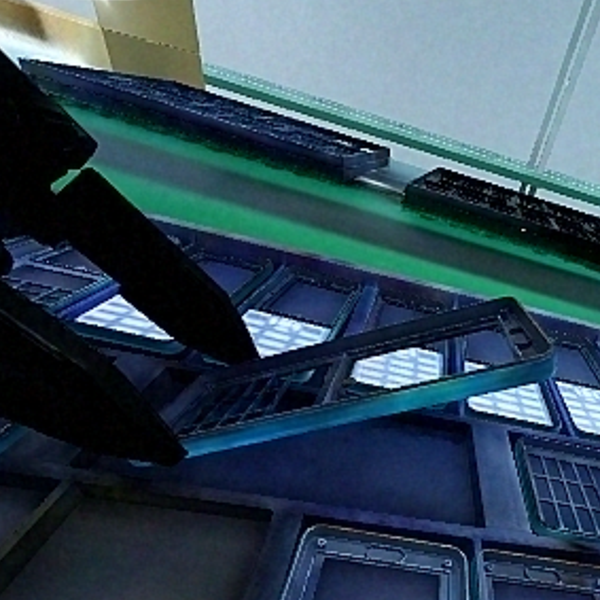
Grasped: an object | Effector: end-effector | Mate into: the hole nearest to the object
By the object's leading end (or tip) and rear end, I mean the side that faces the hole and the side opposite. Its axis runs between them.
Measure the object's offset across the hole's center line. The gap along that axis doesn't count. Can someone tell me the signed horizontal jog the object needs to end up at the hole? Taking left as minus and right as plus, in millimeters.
-9.7 mm
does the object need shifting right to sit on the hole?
no
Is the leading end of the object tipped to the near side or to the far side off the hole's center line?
near side
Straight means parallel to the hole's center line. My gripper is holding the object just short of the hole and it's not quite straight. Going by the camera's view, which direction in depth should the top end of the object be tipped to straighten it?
Toward the camera
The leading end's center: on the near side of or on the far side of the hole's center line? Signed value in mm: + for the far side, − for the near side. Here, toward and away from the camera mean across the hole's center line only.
-4.3
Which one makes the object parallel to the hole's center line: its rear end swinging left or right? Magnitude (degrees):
right, 25 degrees
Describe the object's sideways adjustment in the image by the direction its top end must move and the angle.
Right, 25°
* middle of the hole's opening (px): [313, 439]
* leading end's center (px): [342, 385]
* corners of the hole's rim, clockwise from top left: [60, 466], [167, 364], [473, 422], [487, 528]
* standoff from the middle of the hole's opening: 30.9 mm
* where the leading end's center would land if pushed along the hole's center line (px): [338, 448]
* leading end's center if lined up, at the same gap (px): [314, 375]
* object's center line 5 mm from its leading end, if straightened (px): [343, 373]
